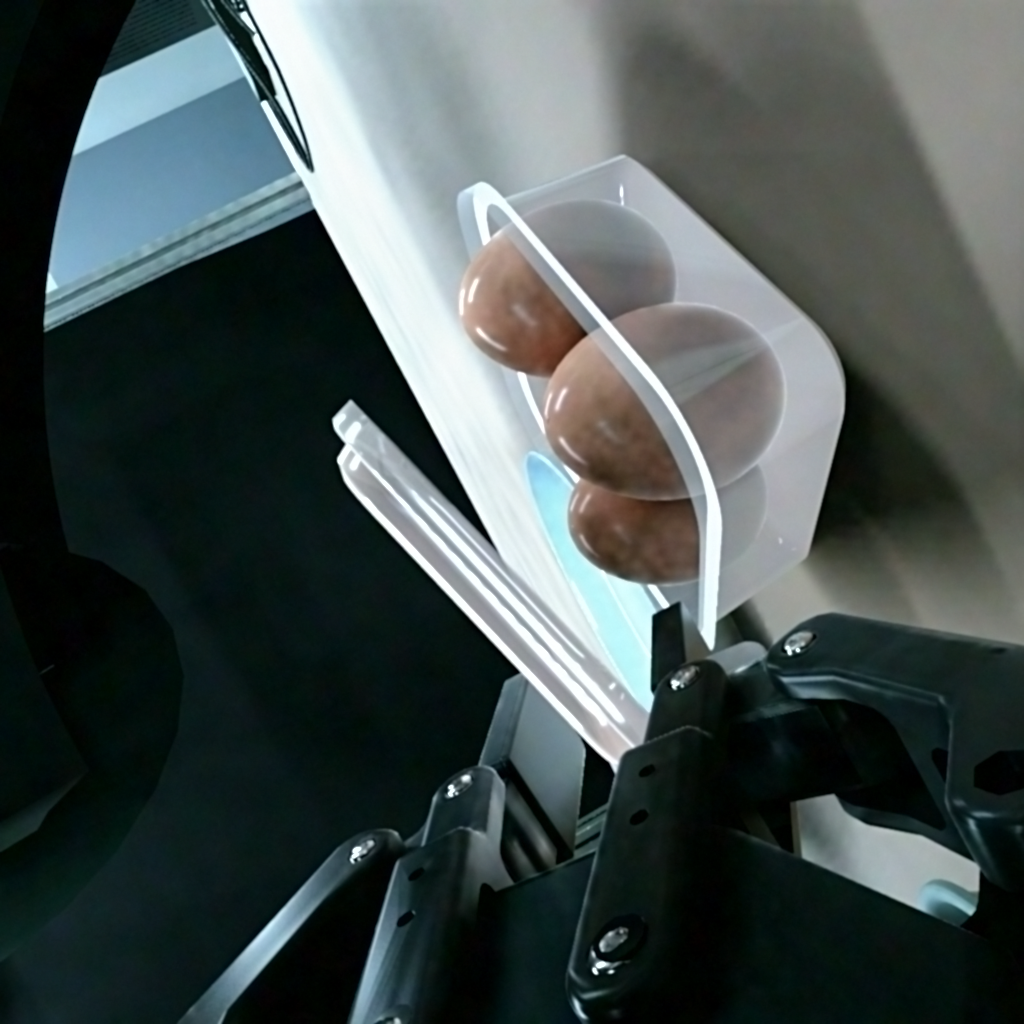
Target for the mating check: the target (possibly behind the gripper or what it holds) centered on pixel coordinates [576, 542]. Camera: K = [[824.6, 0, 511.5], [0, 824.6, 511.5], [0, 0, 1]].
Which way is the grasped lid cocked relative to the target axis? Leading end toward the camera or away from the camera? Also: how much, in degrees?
Toward, 4 degrees

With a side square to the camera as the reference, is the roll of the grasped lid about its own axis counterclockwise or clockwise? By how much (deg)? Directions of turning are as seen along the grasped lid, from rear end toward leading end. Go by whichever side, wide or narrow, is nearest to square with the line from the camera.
Clockwise, 1 degree

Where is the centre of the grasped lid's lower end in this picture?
(518, 575)

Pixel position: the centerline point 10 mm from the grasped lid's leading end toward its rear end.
(489, 603)

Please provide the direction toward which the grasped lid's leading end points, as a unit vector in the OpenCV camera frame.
[0.72, -0.69, 0.04]

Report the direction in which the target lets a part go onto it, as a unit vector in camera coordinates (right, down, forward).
[0.88, -0.47, 0.10]

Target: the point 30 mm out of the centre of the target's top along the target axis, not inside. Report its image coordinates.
(469, 601)

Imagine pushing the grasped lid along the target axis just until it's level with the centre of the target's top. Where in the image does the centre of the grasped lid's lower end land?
(576, 543)
